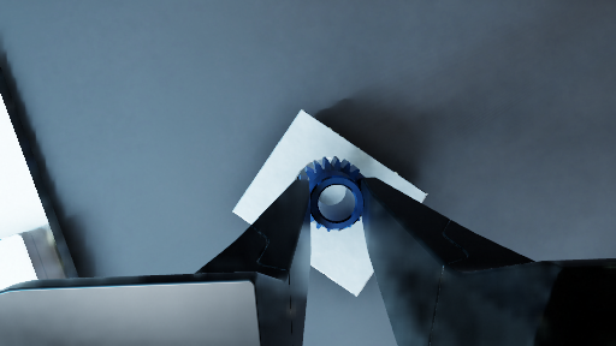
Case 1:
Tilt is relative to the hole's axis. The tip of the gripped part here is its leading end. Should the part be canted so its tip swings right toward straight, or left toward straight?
Right

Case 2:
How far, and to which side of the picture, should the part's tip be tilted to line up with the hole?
3° to the right

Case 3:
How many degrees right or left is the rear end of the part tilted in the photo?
3° right.

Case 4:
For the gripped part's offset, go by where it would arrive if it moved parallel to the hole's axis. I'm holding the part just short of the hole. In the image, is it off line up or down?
up

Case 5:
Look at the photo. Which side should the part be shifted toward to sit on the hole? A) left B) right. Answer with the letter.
A

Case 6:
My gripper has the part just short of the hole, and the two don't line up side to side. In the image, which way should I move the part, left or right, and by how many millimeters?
Left, 1.2 mm

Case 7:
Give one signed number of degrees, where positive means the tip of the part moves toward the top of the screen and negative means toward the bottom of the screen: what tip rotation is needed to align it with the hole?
-8

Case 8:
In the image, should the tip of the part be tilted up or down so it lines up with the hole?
down
